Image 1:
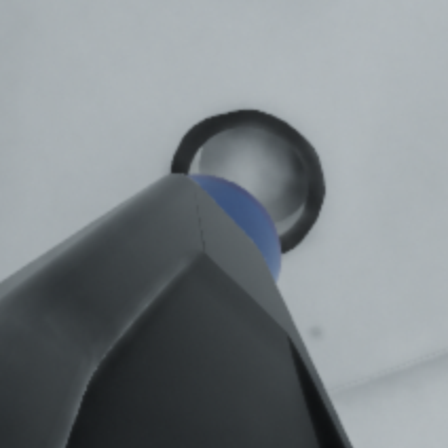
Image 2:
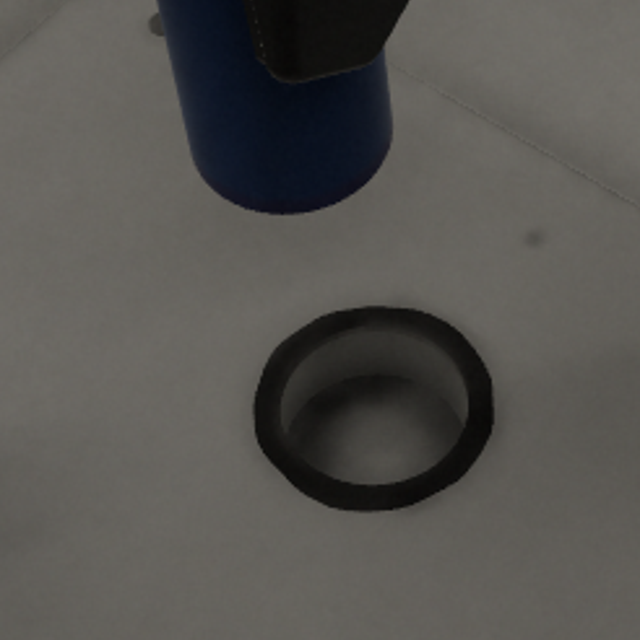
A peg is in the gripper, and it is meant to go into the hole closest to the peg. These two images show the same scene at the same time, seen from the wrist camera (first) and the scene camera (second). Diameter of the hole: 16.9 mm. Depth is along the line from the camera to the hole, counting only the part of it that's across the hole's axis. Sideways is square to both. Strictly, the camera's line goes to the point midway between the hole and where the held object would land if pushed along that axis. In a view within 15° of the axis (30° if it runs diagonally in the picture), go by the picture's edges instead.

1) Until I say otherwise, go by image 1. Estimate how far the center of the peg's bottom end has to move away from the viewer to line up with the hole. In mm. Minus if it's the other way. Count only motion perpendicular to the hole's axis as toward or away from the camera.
+6
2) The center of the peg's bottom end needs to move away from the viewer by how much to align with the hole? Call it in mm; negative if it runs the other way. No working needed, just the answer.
+6
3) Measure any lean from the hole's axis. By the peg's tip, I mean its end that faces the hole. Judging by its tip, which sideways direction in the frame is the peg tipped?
Right
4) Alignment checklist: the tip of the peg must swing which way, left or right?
left
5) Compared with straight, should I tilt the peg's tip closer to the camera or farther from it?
Closer to the camera.
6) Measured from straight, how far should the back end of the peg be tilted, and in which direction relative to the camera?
2.9°, away from the camera
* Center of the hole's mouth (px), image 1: (247, 186)
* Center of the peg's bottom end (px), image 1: (202, 251)
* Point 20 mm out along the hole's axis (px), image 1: (221, 234)
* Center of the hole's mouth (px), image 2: (374, 403)
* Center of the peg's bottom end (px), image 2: (291, 134)
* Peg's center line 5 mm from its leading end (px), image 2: (285, 96)
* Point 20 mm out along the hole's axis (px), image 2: (369, 275)
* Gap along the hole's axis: 40 mm
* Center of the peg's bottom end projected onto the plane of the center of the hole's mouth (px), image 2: (311, 410)
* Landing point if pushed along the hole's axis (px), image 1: (260, 150)
